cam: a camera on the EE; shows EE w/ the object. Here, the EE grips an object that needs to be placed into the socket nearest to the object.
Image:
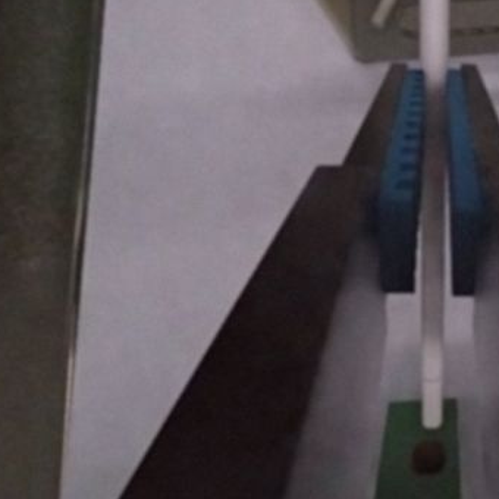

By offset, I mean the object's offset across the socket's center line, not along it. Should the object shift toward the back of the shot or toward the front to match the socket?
Toward the front
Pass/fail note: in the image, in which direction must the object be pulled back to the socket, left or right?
Left
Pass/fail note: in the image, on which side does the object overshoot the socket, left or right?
Right
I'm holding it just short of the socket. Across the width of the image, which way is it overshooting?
To the right.
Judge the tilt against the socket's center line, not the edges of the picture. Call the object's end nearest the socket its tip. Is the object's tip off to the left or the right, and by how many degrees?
The left, 3°
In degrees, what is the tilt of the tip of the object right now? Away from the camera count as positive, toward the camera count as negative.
+11°
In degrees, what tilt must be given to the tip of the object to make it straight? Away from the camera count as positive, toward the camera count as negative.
-11°
